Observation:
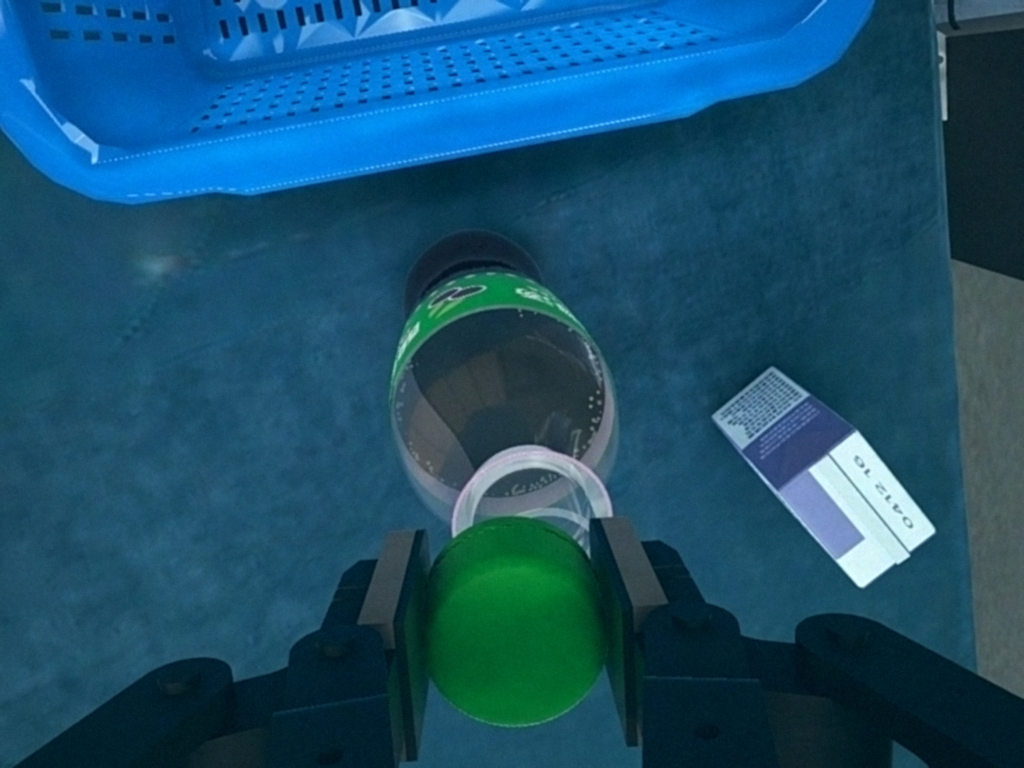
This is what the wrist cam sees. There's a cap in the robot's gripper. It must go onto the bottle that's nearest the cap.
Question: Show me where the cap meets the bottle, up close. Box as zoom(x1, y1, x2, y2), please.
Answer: zoom(380, 350, 740, 710)
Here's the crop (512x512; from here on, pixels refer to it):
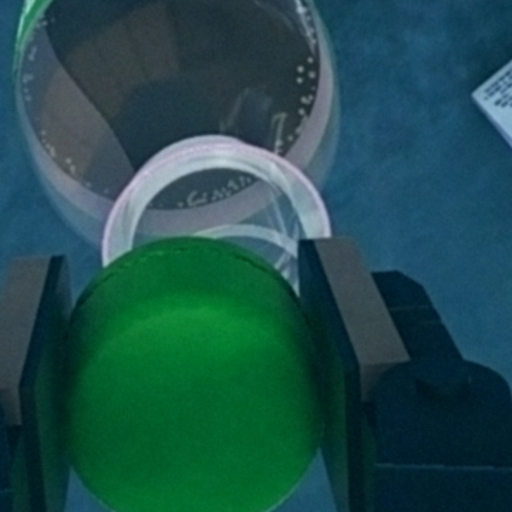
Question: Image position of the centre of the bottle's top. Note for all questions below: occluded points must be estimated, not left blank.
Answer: x=233, y=309
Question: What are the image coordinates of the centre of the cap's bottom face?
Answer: x=188, y=352
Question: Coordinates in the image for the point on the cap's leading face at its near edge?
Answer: x=163, y=238
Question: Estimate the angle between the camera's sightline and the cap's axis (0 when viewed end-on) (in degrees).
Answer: 27
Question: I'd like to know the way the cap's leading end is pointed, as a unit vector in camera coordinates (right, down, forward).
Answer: [-0.03, -0.22, 0.97]
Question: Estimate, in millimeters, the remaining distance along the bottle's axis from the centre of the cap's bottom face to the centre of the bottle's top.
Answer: 9 mm
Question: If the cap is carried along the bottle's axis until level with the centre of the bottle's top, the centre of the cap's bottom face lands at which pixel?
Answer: x=181, y=313
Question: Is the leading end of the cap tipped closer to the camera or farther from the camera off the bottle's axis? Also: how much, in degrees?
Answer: 7 degrees farther
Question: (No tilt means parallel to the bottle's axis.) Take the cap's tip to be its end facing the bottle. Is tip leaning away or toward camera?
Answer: away
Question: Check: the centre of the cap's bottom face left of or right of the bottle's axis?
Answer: left
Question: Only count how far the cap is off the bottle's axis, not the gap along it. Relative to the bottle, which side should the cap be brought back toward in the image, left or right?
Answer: Right
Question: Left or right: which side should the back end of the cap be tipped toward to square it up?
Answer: Right
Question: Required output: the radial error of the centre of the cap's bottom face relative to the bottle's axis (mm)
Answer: 7
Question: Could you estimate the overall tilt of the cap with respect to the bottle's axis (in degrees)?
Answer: 7
